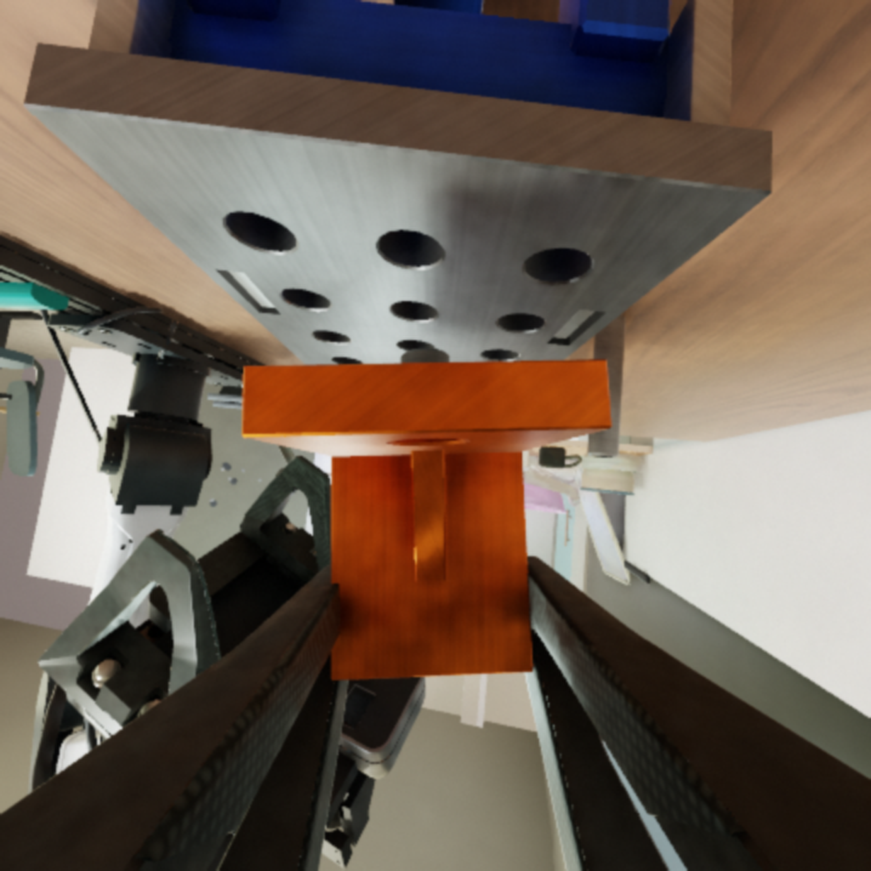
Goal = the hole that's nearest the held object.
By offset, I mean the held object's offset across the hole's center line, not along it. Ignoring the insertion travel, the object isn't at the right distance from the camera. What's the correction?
Move it farther from the camera.

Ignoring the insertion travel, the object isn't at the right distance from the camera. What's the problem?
It's too close to the camera.

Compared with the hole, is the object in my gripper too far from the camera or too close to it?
It's too close to the camera.

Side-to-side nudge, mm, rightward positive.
-3.2 mm

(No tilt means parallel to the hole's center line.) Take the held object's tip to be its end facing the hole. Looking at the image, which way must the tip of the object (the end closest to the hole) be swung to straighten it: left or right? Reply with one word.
right

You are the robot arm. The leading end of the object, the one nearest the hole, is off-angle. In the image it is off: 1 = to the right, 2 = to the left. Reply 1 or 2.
2

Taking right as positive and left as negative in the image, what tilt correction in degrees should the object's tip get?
7°
